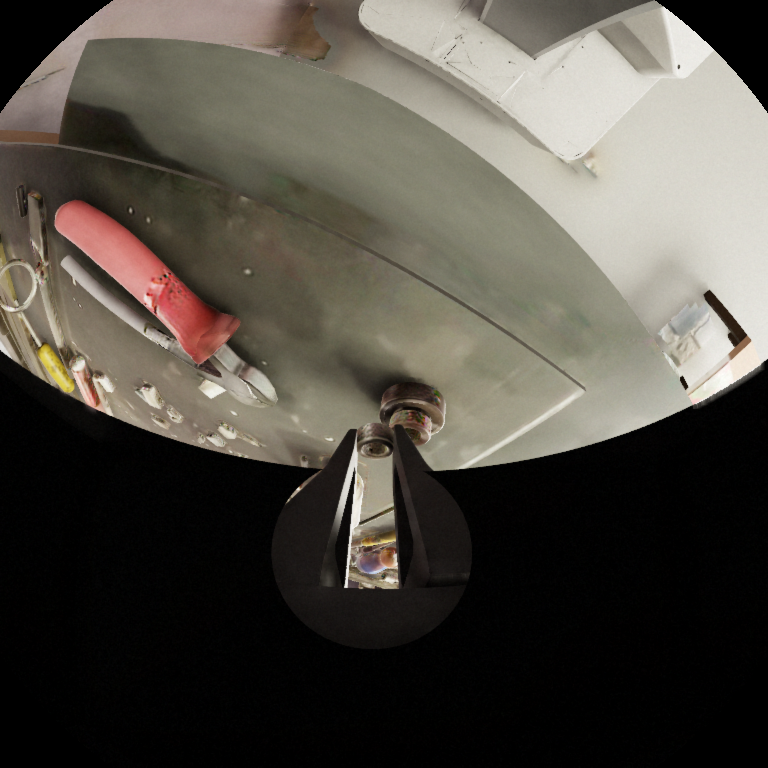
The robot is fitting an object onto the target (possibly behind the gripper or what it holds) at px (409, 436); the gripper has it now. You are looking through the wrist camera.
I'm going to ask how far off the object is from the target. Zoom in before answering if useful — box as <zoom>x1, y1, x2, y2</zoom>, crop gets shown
<zoom>310, 340, 500, 530</zoom>
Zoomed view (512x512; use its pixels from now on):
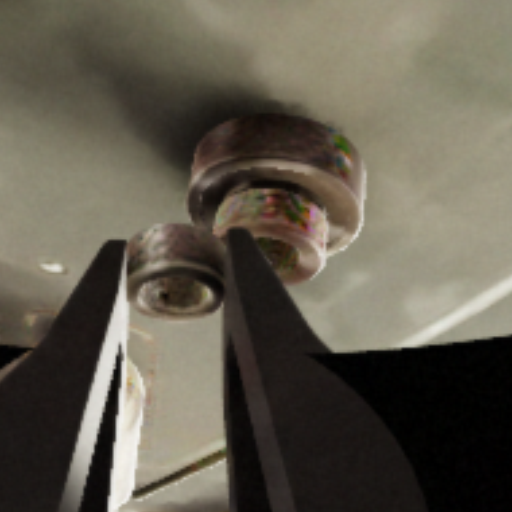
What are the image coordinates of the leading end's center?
x=176, y=250
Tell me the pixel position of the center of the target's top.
x=266, y=259
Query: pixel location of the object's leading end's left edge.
x=124, y=247
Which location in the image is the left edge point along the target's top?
x=209, y=249
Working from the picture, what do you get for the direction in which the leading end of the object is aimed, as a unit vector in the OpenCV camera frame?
[0.00, -0.72, 0.70]
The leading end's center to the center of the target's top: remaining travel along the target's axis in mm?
4.2 mm
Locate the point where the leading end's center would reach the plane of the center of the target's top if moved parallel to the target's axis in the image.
x=180, y=228
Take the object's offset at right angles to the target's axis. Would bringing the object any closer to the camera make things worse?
Yes
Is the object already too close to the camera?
Yes
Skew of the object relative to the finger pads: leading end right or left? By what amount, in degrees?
0 degrees
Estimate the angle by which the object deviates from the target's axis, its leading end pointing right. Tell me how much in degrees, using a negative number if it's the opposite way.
-9
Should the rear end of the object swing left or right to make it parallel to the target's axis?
Left
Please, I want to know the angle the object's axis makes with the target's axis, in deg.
10
